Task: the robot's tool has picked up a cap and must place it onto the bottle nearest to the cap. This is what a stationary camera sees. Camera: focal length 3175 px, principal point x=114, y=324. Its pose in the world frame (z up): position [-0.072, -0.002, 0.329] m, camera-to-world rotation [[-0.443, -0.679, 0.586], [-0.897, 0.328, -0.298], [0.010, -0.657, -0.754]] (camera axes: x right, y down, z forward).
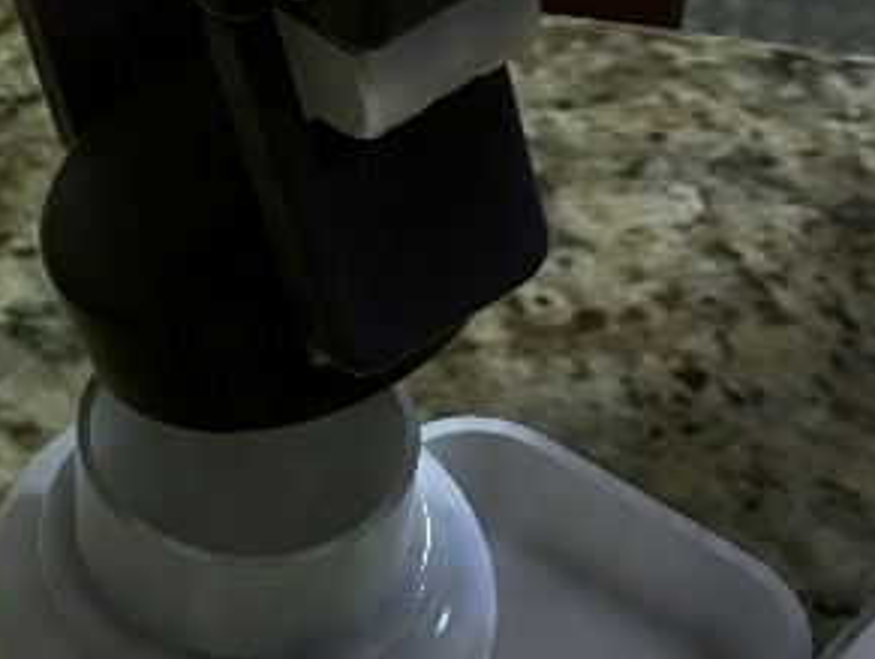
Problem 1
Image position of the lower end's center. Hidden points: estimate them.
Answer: x=294, y=279
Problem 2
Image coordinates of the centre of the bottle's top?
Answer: x=247, y=429
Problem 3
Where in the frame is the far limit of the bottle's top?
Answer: x=257, y=299
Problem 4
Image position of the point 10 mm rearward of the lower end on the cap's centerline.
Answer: x=260, y=197
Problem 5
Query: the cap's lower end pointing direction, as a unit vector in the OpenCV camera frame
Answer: [0.34, 0.72, 0.61]
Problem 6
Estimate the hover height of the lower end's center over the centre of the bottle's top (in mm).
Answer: 11.9
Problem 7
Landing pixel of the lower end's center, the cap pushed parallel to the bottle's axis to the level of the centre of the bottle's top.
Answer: x=288, y=363
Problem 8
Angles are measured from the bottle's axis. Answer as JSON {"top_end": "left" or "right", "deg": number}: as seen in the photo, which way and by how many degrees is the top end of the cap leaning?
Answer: {"top_end": "left", "deg": 21.2}
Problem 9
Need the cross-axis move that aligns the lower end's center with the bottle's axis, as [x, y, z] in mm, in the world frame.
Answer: [-5.3, 7.1, 0.0]
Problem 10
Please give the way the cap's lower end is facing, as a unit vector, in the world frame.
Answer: [-0.28, -0.25, -0.93]
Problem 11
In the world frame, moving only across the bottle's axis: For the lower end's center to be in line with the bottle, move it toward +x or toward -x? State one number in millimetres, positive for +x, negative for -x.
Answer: -5.3
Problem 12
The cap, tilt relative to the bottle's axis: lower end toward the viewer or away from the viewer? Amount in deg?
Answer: 6.9° toward
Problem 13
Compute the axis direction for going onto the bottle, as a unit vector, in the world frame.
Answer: [0.00, 0.00, -1.00]
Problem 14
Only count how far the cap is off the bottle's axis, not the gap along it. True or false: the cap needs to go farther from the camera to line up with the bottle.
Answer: False
